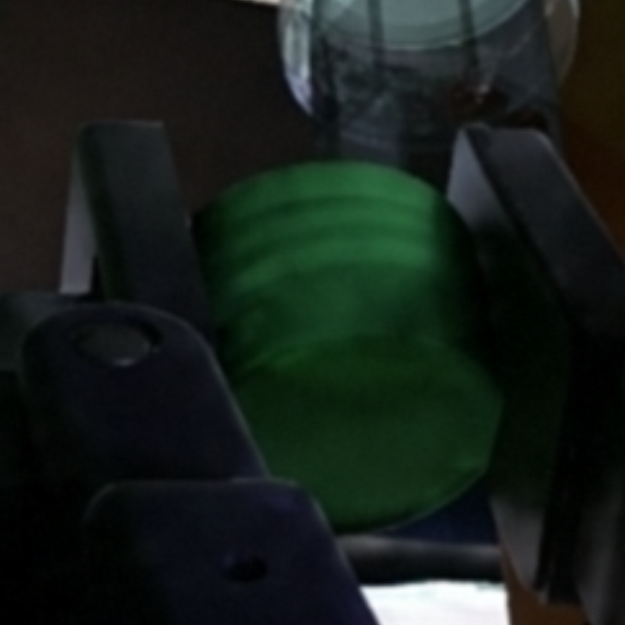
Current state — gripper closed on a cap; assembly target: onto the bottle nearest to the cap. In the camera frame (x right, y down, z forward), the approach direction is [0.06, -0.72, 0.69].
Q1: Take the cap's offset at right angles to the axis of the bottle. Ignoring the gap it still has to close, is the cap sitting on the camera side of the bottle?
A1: No
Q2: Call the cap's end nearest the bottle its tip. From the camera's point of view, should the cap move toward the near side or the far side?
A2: Toward the near side.
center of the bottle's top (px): [441, 160]
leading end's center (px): [313, 270]
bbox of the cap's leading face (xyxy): [154, 153, 472, 375]
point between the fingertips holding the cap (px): [303, 238]
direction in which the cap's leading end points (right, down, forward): [-0.03, -0.72, 0.70]
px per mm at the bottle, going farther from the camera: 8.8
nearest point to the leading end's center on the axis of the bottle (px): [452, 251]
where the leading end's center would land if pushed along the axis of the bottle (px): [308, 180]
